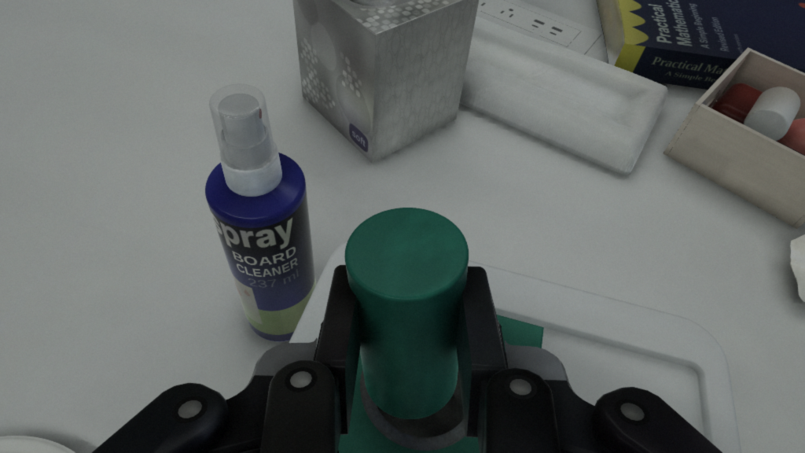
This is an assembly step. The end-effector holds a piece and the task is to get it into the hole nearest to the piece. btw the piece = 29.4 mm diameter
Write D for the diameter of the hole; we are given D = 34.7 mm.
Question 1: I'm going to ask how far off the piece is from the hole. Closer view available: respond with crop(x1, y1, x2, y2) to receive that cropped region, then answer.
crop(270, 160, 560, 450)
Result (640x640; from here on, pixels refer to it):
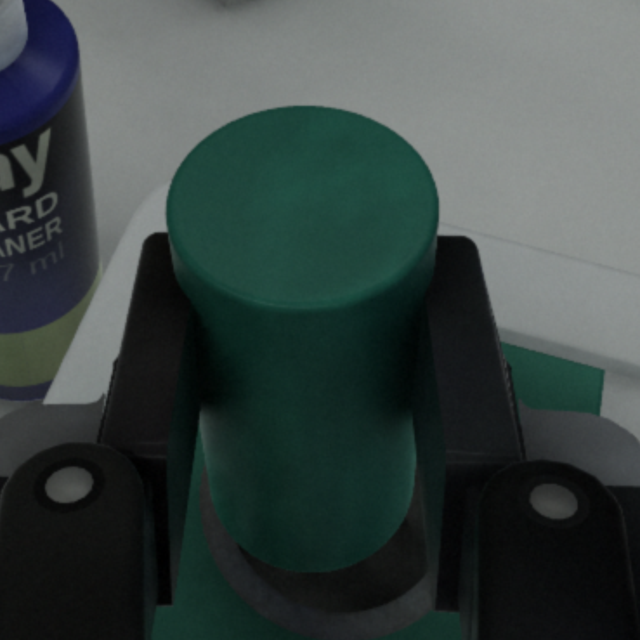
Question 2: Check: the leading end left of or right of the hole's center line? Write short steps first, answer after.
Leading end at [311, 475], hole at [338, 496]
Gap along the axis ≈ 13.9 mm
Pushed straight in, it lands at [303, 510]
Its miss has a component of 29.8 px left
Scale that way ≈ 6.52 px/mm
Offset = 29.8 / 6.52 = 4.6 mm
Answer: Left
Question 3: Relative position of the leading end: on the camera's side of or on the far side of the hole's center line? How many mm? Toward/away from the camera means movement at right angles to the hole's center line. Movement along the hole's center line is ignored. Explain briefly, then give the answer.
Leading end at [311, 475], hole at [338, 496]
Gap along the axis ≈ 13.9 mm
Pushed straight in, it lands at [303, 510]
Its miss has a component of 23.1 px towards the camera
Scale that way ≈ 6.3 px/mm
Offset = 23.1 / 6.3 = 3.7 mm
Answer: Camera's side, 3.7 mm
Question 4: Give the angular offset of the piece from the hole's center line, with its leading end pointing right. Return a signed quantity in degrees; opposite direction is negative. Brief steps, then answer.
Leading end at [311, 475]
50 mm back along its center line: [304, 255]
If it were straight, that would be at [349, 297]
The difference has a component of 55.0 px left
At about 9.0 px/mm, that's 55.0 / 9.0 = 6.1 mm
Its top leans asin(6.1 / 50) = 7° that way, so its leading end points right
Answer: +7
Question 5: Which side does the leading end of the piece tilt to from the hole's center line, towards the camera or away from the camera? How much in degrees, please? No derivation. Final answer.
Towards, 5 degrees
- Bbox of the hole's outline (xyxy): [226, 392, 448, 612]
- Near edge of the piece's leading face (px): [285, 571]
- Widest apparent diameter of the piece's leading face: 204 px
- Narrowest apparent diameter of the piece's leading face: 186 px
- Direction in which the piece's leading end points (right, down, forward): [0.03, 0.70, 0.71]
